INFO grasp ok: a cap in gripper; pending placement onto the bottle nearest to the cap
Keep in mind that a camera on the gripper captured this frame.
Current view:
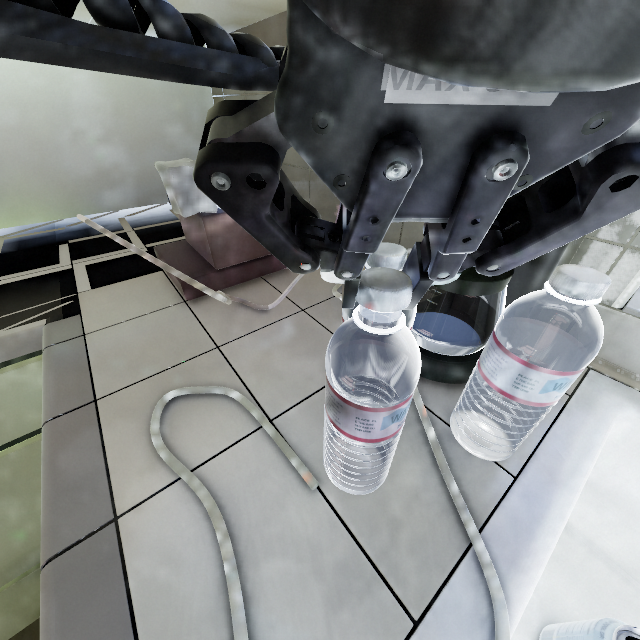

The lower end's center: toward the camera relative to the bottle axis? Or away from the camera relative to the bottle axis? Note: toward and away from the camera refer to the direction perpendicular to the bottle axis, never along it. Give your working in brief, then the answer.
Lower end at (381, 297), bottle at (381, 301)
Gap along the axis ≈ 7.1 mm
Pushed straight on, it lands at (380, 307)
Its miss has a component of 6.9 px toward the camera
Scale that way ≈ 0.97 px/mm
Offset = 6.9 / 0.97 = 7.1 mm
Answer: toward
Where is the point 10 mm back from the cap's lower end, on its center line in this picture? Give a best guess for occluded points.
(384, 280)
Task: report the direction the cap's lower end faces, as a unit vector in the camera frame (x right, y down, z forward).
[0.00, 0.81, 0.59]
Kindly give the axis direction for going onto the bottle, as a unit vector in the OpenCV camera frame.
[0.00, 0.79, 0.61]
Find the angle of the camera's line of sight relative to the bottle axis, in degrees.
57
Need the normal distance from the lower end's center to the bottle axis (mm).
7.1
